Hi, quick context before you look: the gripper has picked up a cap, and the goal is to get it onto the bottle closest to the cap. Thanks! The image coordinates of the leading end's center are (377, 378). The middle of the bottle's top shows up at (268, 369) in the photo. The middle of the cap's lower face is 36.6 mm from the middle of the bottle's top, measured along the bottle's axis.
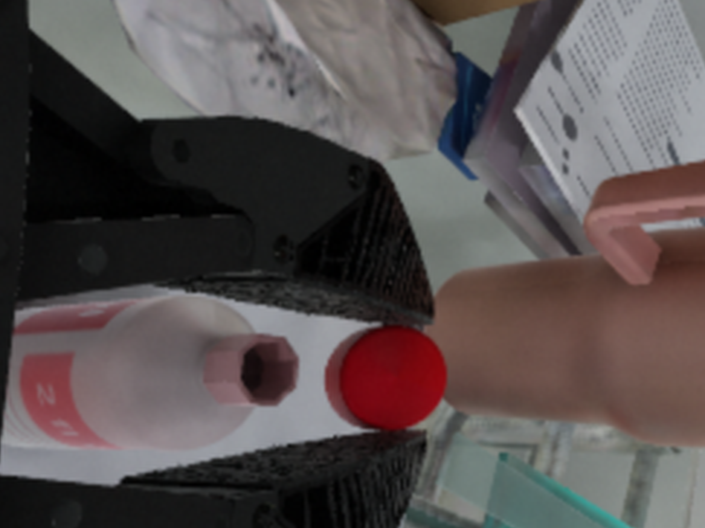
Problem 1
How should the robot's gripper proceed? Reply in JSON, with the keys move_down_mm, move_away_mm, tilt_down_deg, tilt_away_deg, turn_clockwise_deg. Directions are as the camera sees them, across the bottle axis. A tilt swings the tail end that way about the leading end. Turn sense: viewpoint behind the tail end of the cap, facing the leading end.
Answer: {"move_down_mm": -2.8, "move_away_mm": -0.1, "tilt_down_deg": 1, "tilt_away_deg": 29, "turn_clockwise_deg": 0}
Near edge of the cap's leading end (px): (322, 380)
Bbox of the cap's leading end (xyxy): [322, 327, 428, 429]
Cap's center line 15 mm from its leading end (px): (396, 377)
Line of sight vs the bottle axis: 38°
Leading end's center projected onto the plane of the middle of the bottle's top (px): (268, 380)
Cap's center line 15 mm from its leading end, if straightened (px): (427, 376)
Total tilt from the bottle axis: 29°
